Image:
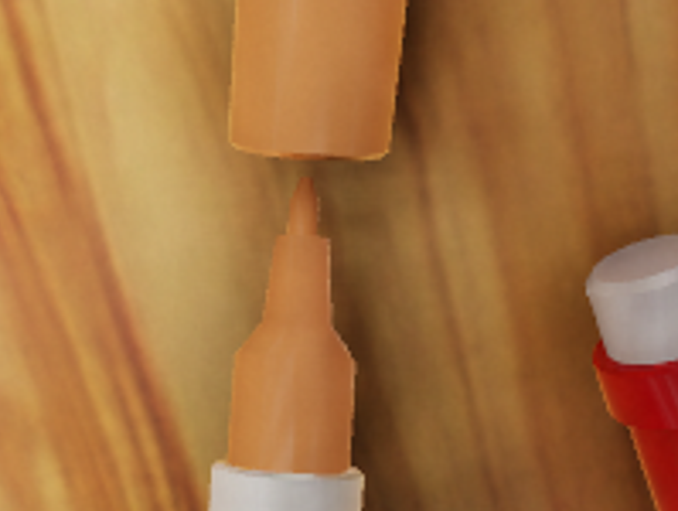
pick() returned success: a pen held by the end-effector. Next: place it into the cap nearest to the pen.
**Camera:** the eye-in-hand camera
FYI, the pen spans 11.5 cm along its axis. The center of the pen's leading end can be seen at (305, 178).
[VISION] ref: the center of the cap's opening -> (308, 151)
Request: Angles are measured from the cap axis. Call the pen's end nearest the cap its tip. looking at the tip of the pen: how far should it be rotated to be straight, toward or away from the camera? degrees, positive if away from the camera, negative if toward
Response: -19°

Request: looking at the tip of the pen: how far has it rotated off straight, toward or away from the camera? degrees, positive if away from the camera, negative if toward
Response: +19°

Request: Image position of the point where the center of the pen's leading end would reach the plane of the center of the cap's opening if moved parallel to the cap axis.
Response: (308, 148)

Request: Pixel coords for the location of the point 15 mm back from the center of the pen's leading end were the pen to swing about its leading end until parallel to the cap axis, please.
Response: (291, 349)

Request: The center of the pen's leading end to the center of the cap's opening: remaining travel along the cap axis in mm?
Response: 2 mm

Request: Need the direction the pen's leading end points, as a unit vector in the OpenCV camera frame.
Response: [0.06, -1.00, -0.05]

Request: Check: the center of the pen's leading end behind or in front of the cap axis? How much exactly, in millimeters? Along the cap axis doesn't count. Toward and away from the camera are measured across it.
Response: Unclear from this view: probably between 2 mm in front and 9 mm behind. I'd look again from closer, or from another side.
